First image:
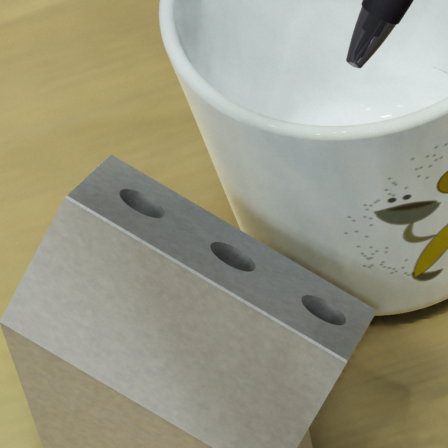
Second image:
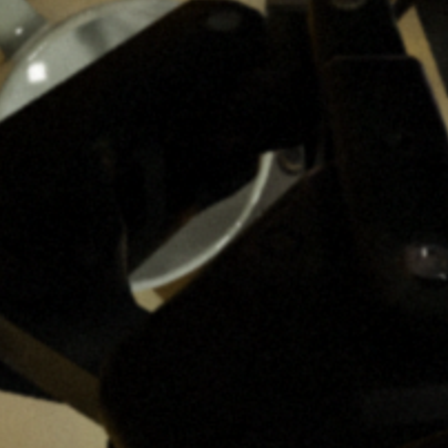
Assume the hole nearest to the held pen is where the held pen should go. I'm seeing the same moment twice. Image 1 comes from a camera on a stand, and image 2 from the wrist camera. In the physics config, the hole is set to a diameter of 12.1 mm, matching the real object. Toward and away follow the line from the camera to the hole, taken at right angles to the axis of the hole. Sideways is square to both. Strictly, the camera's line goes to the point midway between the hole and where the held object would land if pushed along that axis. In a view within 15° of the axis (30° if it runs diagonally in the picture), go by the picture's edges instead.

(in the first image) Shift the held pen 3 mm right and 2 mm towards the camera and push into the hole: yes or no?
No. That move goes the wrong way. Move the held pen 3 mm left and 2 mm towards the camera. Then push it straight in.
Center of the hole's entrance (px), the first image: (232, 256)
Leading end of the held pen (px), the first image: (353, 64)
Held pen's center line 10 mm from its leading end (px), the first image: (372, 28)
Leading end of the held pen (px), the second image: (291, 163)
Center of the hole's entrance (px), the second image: (273, 221)
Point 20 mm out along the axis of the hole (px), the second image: (281, 206)
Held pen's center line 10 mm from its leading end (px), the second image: (296, 153)
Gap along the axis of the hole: 55 mm
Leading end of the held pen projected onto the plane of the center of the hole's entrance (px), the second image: (268, 213)
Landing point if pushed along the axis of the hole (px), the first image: (244, 258)
